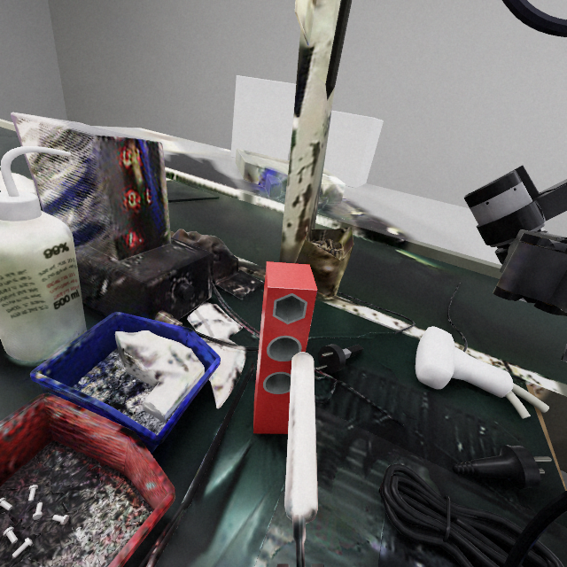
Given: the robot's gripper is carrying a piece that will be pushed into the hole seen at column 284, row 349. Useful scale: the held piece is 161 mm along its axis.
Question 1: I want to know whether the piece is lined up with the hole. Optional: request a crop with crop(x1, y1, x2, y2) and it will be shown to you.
crop(230, 310, 350, 430)
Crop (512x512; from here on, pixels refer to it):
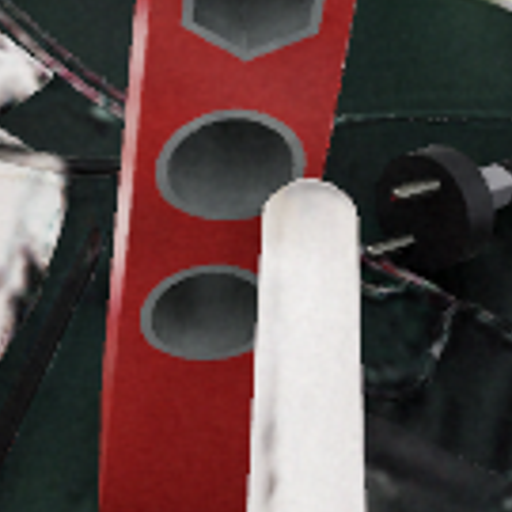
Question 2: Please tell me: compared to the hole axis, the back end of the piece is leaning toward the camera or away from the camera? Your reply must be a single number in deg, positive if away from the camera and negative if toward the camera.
1
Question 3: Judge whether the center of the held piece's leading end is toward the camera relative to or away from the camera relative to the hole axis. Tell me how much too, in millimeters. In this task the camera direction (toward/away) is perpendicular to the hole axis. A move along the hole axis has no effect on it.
Away, 10.7 mm
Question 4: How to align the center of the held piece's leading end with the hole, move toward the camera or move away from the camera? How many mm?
Toward, 10.7 mm
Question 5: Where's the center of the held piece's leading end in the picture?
(309, 205)
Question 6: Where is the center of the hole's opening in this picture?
(230, 168)
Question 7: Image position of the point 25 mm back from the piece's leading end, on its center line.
(309, 314)
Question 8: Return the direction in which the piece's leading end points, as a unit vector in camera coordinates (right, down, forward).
[0.05, -0.52, 0.85]
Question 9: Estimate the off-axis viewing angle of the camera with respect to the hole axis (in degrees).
42°
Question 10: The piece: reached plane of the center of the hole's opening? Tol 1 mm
Yes
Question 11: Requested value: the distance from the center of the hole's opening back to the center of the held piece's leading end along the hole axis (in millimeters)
0.6 mm
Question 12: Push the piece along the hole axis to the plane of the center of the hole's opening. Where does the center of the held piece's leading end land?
(309, 202)
